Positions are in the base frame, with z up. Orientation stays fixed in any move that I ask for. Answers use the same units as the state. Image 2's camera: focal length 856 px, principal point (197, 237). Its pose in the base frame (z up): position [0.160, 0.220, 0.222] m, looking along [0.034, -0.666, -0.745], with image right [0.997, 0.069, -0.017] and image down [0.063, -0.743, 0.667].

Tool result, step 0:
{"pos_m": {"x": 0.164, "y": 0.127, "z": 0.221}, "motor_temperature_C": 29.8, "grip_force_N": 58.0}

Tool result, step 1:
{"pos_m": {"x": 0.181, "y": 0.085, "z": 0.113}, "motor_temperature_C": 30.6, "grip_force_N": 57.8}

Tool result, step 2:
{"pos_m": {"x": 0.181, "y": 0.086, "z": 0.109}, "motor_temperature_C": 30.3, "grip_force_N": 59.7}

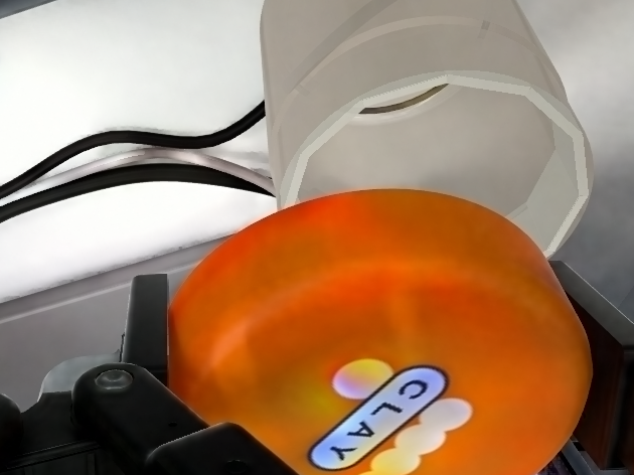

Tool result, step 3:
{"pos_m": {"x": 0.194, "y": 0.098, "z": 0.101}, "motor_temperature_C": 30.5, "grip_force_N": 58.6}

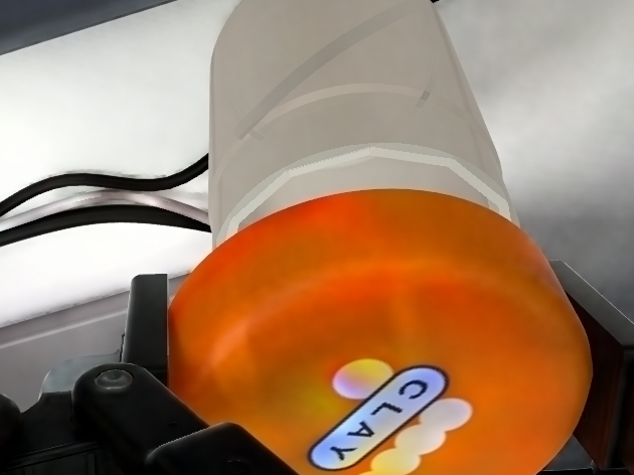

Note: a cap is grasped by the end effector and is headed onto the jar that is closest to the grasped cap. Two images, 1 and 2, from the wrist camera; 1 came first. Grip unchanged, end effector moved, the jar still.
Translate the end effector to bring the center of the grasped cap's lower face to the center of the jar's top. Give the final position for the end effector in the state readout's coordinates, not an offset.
{"x": 0.202, "y": 0.088, "z": 0.069}
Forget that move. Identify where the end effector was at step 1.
{"x": 0.181, "y": 0.085, "z": 0.113}
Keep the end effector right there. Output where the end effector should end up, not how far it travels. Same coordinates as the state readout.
{"x": 0.194, "y": 0.098, "z": 0.101}
